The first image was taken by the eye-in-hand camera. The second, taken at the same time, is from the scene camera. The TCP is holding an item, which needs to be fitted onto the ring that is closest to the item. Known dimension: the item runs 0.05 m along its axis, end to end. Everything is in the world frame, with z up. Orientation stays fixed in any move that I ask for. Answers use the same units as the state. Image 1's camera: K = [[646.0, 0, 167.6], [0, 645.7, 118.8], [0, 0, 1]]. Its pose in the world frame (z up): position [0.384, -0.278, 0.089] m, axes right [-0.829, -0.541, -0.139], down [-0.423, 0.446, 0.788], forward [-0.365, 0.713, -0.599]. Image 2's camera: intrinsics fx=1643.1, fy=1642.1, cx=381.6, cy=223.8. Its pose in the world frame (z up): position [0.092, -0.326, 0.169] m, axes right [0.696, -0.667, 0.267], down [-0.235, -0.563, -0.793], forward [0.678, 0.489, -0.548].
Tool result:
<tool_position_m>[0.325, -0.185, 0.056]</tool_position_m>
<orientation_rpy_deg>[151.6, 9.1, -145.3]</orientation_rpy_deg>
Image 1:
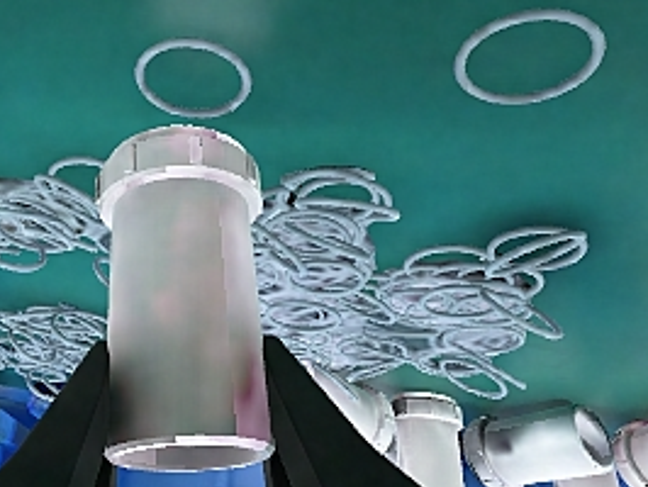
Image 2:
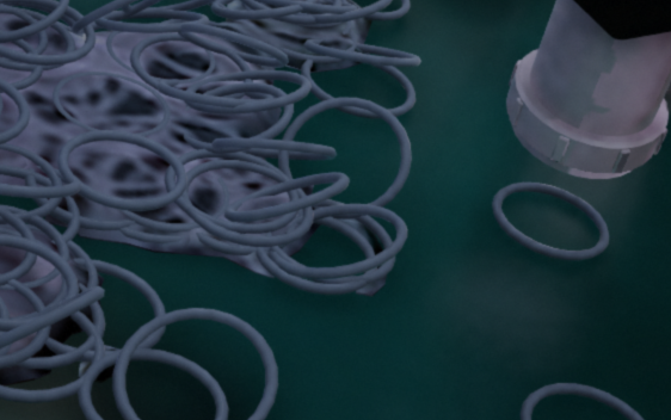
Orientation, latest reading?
[151.6, 9.1, -145.3]
